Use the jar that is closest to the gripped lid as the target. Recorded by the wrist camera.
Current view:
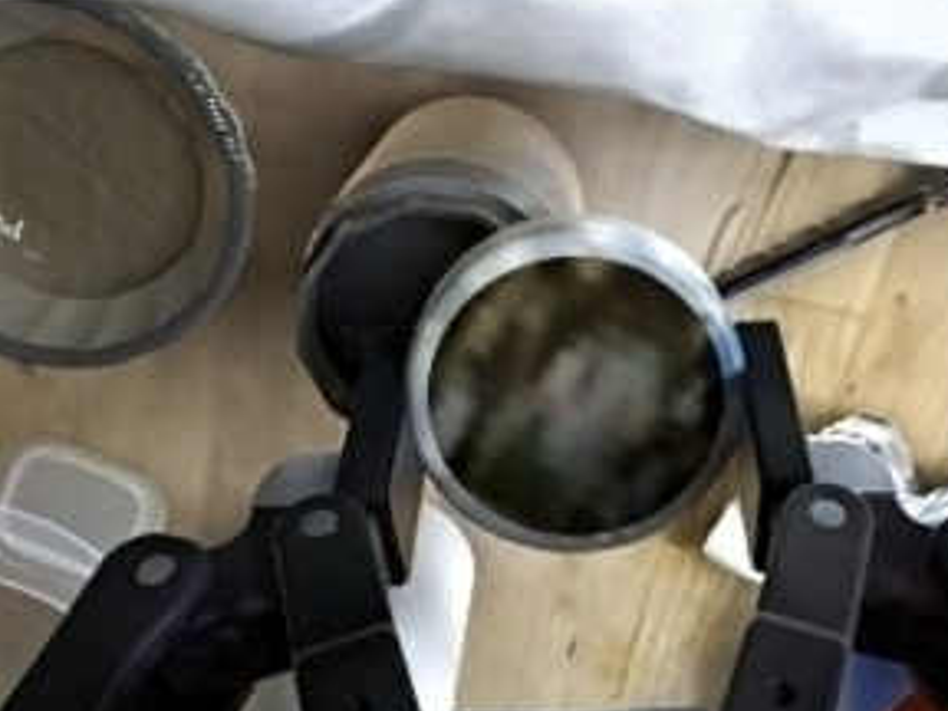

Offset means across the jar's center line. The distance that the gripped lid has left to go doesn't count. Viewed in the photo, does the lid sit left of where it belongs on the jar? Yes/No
No
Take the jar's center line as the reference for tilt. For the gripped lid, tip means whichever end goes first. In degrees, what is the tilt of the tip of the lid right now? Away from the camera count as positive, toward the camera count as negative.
+6°
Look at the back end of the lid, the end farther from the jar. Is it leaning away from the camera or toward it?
Toward it
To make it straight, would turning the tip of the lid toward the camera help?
Yes
